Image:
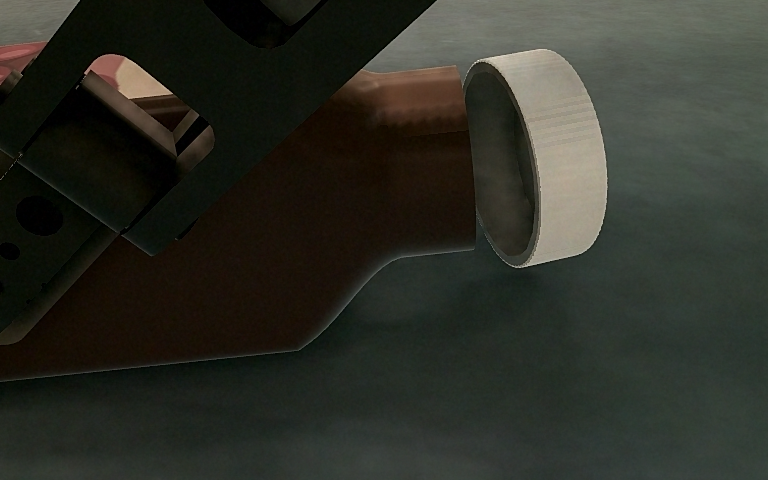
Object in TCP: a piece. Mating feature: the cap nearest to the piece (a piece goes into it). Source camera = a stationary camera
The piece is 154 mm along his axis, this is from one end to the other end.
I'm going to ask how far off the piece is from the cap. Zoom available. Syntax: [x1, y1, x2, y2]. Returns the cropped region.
[220, 0, 600, 380]
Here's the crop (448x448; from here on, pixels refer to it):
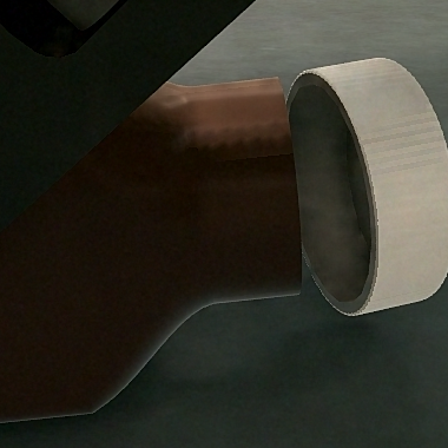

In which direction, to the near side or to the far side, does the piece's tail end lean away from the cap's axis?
Far side

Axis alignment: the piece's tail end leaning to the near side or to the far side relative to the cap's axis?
Far side

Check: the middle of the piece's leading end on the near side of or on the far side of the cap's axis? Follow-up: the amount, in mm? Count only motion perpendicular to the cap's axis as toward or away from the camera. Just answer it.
1.8 mm to the near side

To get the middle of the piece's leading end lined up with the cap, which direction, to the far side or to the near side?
Far side

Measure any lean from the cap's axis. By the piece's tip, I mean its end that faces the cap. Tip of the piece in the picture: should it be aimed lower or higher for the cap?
higher

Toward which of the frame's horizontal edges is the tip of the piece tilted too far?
Toward the bottom edge
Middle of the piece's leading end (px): (287, 186)
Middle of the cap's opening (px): (324, 194)
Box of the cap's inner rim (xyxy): [286, 83, 371, 303]
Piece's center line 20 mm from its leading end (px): (162, 200)
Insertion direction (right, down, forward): [0.96, -0.20, 0.20]
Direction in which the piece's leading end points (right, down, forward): [0.99, -0.11, -0.02]
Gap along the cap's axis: 6.6 mm
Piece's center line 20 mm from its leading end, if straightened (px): (166, 210)
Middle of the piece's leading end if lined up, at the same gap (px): (286, 202)
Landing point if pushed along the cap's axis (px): (325, 179)
